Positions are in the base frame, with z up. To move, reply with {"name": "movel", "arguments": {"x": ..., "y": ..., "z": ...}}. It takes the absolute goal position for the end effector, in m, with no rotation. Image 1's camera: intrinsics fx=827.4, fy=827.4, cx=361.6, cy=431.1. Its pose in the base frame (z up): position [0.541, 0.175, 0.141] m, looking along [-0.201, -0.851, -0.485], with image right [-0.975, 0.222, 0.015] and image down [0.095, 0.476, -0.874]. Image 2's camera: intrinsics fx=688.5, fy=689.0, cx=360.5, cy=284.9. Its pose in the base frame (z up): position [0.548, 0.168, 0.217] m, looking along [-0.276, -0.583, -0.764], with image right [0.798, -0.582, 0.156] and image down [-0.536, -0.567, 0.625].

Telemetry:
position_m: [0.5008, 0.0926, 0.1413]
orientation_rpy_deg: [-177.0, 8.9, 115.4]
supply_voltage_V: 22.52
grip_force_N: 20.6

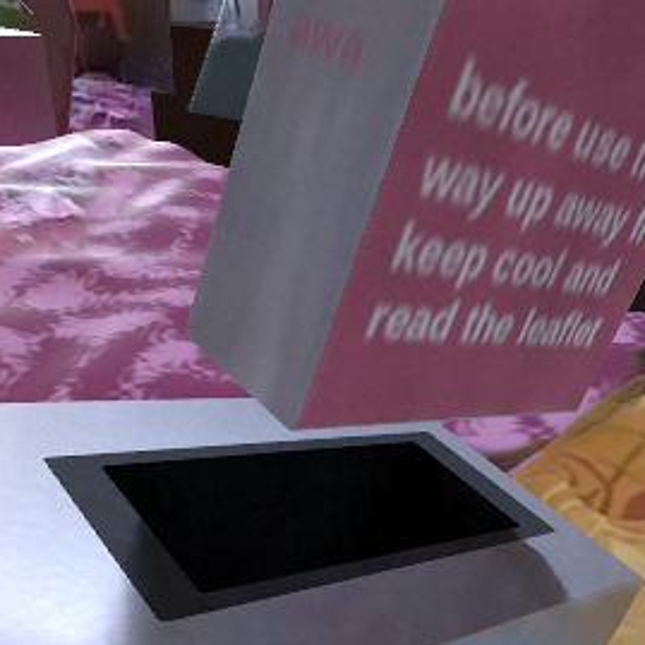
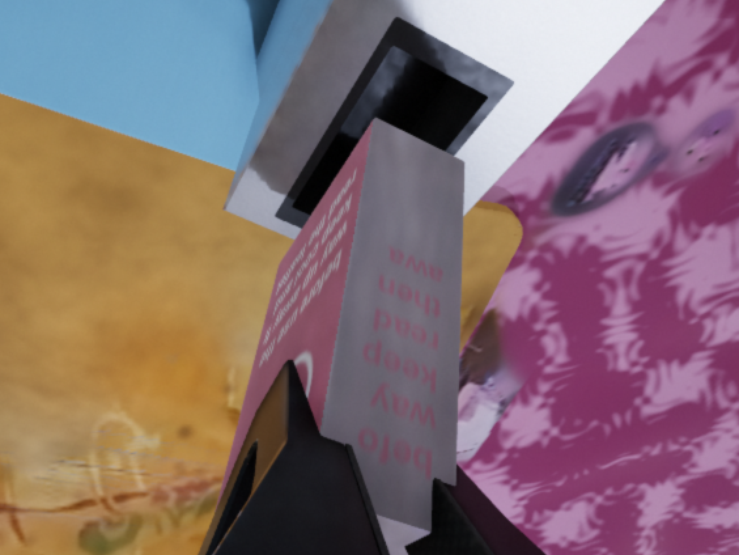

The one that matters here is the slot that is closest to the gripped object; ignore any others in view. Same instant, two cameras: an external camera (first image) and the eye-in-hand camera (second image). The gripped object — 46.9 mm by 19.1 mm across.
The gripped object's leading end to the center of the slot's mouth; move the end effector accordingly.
{"name": "movel", "arguments": {"x": 0.5089, "y": 0.0931, "z": 0.1263}}

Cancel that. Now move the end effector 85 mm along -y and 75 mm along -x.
{"name": "movel", "arguments": {"x": 0.4258, "y": 0.0076, "z": 0.1413}}
